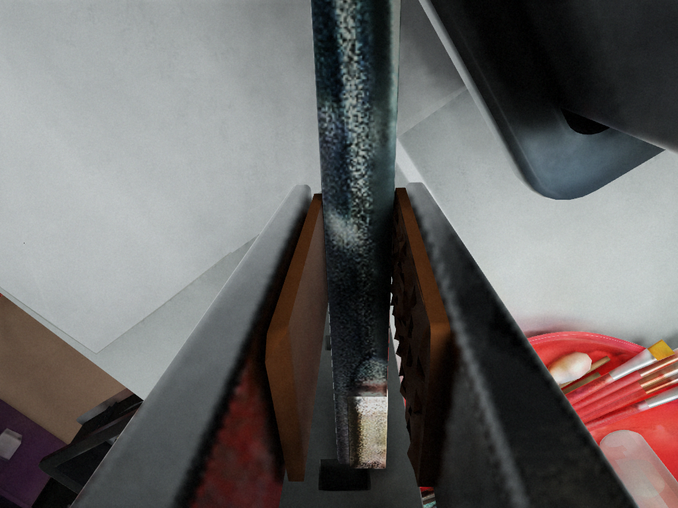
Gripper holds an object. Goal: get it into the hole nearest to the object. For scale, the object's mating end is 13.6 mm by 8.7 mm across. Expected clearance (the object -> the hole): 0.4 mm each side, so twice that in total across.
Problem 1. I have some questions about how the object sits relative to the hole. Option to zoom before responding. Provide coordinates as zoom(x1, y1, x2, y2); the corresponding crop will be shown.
zoom(260, 318, 450, 508)
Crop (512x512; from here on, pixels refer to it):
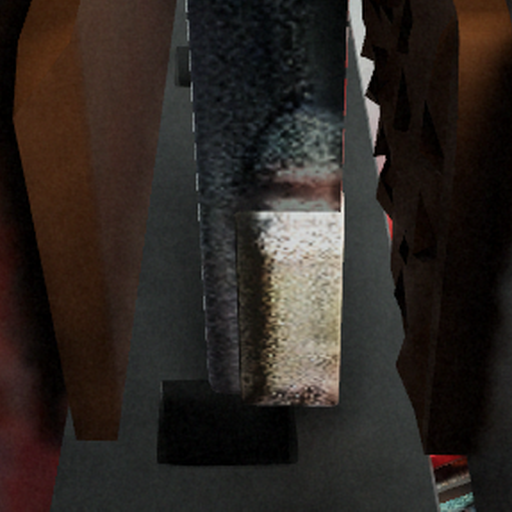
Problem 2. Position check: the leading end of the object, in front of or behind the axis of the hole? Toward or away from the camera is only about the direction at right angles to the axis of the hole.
Behind
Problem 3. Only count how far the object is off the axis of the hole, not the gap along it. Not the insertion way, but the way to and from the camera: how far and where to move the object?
4.8 mm closer to the camera
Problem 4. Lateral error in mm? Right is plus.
5.3 mm
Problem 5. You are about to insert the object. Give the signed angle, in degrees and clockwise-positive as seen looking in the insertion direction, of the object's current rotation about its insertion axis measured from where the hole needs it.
+2°
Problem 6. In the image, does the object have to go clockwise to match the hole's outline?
No.
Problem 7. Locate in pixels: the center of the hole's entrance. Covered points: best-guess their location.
(227, 420)
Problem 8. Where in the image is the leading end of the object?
(275, 373)
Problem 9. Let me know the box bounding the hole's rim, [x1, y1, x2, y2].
[156, 377, 299, 467]
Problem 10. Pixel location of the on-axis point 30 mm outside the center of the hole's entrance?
(218, 215)
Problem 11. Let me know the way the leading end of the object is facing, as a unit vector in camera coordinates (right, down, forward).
[0.03, 0.89, 0.46]
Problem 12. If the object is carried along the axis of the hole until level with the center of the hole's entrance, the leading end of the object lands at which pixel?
(275, 377)
